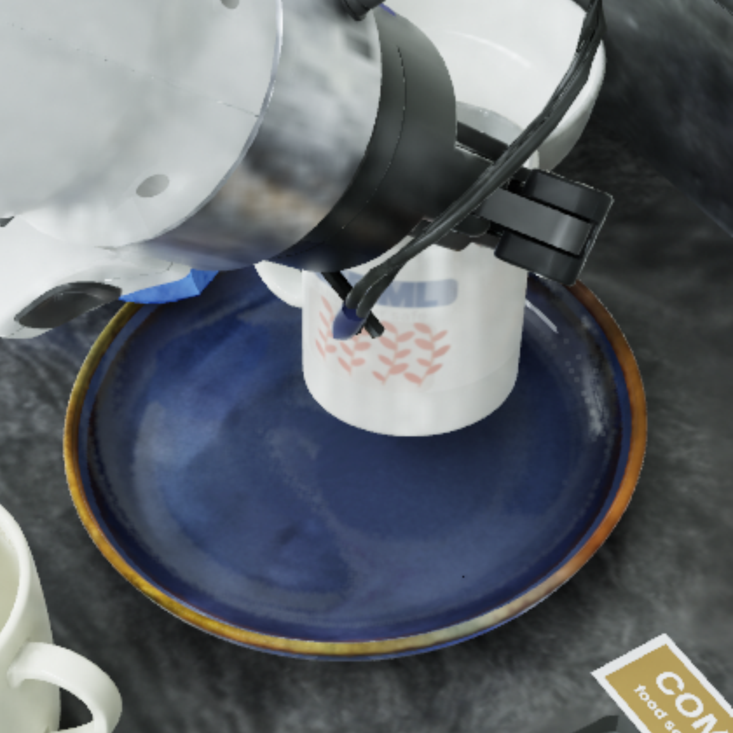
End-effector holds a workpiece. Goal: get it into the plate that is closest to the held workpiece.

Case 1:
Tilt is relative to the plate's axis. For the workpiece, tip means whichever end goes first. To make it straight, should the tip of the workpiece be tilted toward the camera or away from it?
The tip should be tilted 10.1° away from the camera.

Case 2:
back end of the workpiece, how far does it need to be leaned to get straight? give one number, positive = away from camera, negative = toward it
-10.1°

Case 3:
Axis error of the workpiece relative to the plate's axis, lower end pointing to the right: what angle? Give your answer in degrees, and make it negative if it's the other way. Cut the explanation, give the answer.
-3.2

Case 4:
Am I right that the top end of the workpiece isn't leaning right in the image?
No

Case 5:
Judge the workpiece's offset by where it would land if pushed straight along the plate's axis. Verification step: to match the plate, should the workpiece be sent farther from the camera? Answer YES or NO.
NO

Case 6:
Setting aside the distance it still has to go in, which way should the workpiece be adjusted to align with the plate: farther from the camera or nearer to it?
Nearer
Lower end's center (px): (408, 370)
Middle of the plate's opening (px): (345, 410)
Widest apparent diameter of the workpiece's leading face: 212 px
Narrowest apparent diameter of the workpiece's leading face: 130 px
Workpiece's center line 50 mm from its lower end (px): (413, 263)
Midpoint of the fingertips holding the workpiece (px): (527, 213)
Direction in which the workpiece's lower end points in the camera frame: [0.12, 0.70, 0.70]
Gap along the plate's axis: 12.2 mm
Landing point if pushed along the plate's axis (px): (409, 390)
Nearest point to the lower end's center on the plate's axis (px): (343, 391)
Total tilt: 10.5°
